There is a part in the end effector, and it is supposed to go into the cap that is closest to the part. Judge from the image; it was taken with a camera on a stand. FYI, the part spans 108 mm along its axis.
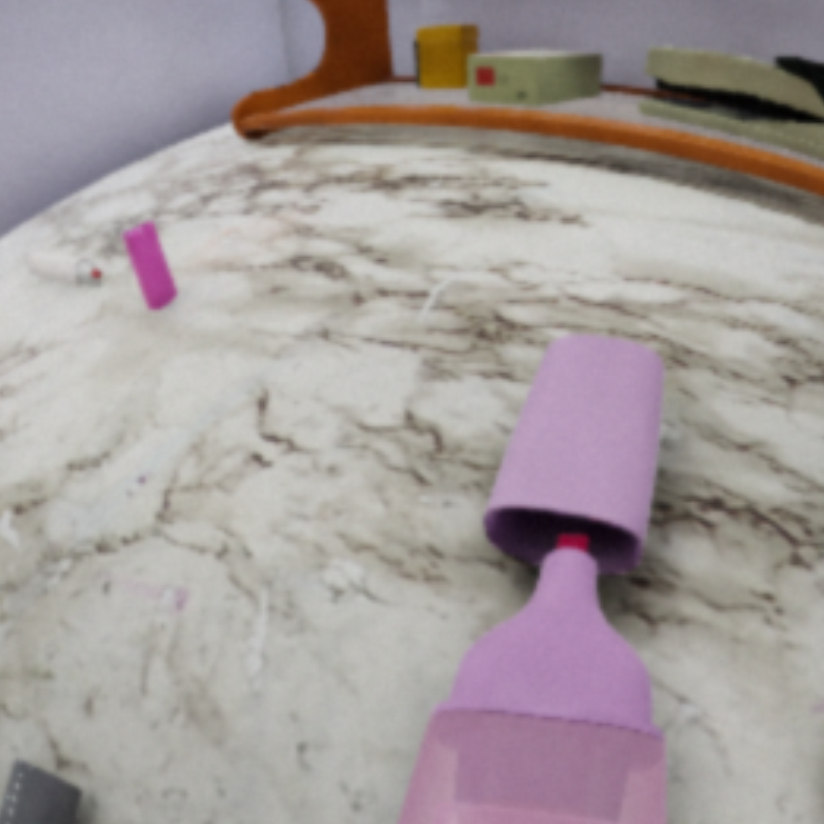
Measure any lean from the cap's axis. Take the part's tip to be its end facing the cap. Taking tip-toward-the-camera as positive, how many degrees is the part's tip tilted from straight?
-10 degrees

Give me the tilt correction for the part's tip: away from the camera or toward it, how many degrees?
Toward the camera, 10°

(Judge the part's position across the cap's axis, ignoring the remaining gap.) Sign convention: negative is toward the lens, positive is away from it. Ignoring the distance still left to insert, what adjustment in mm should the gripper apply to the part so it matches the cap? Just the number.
4.1

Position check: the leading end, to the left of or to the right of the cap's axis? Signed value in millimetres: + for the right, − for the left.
1.4

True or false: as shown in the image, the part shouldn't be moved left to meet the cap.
False

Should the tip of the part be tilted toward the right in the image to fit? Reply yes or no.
yes

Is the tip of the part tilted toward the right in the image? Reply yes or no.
no

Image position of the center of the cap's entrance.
[562, 542]

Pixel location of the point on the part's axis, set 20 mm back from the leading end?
[558, 657]

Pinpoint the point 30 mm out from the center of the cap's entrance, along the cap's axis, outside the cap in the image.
[511, 741]

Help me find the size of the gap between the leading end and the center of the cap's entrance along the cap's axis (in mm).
1.1

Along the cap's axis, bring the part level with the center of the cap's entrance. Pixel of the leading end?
[575, 529]

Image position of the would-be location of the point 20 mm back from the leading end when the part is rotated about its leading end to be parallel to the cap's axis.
[542, 667]

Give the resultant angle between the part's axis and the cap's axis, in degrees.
11
